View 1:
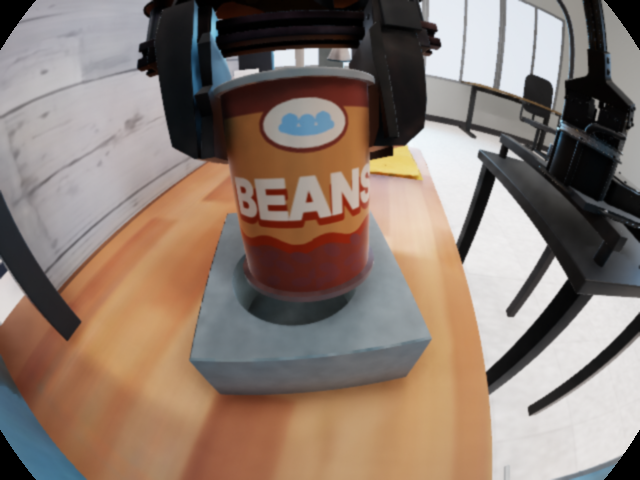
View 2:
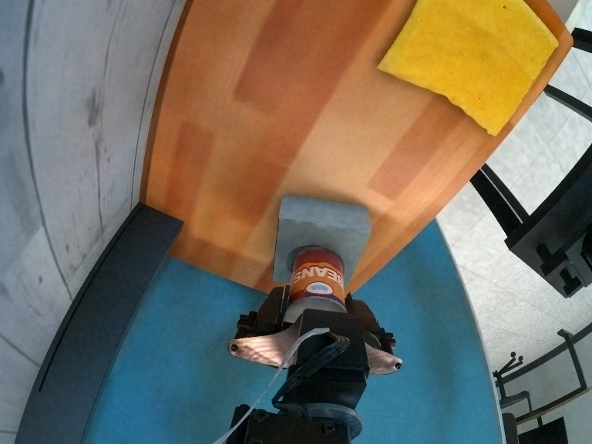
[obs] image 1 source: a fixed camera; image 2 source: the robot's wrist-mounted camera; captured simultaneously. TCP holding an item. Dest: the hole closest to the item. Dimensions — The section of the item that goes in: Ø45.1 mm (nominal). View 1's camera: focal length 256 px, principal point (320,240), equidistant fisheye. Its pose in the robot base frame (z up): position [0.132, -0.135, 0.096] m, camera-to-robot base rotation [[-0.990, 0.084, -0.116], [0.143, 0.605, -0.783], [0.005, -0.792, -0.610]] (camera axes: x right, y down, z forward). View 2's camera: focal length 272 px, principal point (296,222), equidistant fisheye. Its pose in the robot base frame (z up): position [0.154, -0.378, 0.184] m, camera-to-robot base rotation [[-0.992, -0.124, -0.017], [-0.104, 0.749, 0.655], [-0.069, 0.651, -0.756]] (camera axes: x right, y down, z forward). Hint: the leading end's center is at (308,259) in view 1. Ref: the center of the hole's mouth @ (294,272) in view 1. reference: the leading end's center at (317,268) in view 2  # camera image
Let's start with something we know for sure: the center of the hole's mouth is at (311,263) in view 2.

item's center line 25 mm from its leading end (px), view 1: (301,189)
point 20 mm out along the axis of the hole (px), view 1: (291,225)
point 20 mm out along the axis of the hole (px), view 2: (311,282)
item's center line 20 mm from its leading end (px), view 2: (317,284)
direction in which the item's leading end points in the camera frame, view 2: [0.09, -0.50, 0.86]
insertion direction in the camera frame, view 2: [0.07, -0.65, 0.76]
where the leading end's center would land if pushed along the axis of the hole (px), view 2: (317,263)
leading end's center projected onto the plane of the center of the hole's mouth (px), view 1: (308,269)
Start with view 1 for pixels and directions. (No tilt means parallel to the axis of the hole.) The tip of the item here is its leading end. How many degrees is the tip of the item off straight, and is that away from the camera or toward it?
10.6°, toward the camera
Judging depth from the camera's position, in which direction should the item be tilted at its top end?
Toward the camera's position
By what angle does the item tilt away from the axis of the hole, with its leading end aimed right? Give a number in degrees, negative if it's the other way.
2.7
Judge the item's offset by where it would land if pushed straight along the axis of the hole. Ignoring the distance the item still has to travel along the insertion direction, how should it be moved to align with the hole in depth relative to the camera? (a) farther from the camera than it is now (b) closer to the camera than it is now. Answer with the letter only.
b
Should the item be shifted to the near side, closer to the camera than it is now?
Yes
